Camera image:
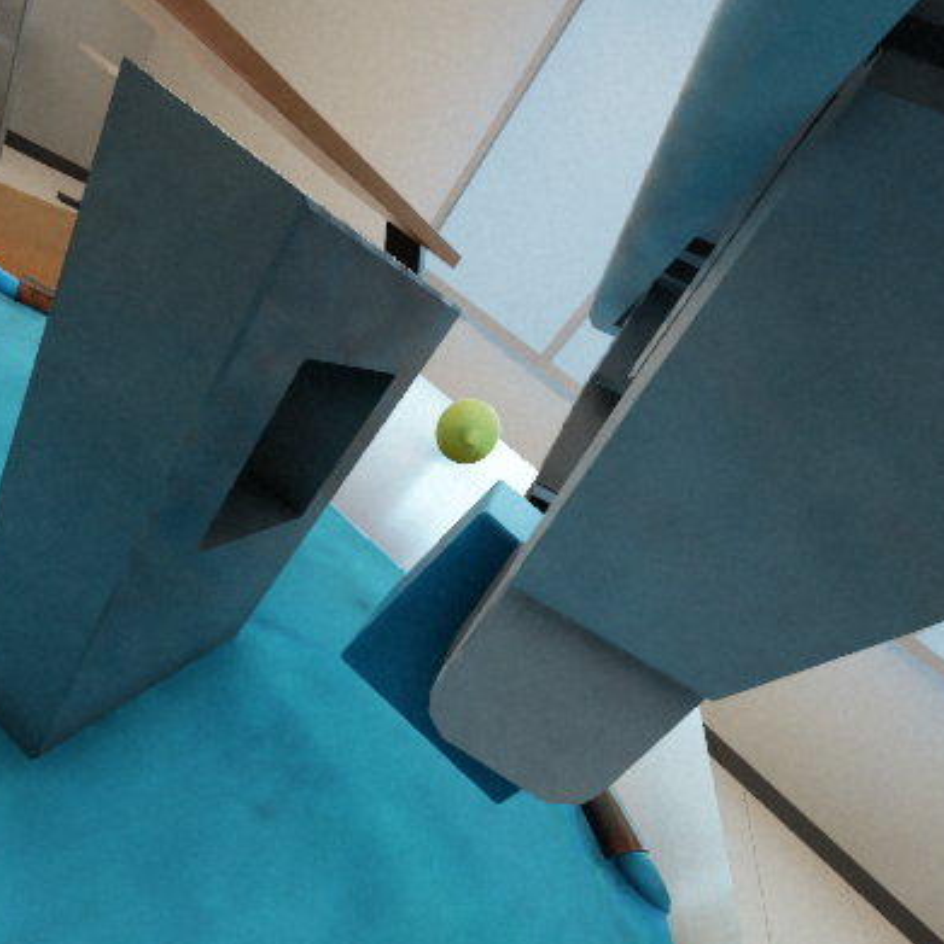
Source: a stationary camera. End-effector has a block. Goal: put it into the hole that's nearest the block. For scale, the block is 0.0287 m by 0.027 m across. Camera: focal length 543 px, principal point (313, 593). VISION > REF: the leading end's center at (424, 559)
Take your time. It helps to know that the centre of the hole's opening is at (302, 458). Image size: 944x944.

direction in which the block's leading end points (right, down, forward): [-0.73, -0.68, 0.06]
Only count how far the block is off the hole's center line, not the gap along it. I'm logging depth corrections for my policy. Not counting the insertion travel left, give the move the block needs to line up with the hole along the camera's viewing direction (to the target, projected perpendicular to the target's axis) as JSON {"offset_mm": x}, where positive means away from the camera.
{"offset_mm": -2.3}
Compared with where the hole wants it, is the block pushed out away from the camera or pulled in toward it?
Pushed out
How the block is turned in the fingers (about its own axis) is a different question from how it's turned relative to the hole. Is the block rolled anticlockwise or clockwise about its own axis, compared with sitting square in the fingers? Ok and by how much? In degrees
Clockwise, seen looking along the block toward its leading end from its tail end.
clockwise, 1.9 deg
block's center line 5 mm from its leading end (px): (450, 583)
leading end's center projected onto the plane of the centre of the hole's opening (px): (308, 458)
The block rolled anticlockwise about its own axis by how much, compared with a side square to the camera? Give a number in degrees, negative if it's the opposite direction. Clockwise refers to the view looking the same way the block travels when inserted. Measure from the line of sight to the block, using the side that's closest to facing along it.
18.6
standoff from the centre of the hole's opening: 23.3 mm
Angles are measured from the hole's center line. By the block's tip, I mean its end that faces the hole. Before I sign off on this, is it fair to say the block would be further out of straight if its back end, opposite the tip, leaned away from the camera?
Yes
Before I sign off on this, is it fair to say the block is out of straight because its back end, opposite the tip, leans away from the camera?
Yes
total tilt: 5.7 deg
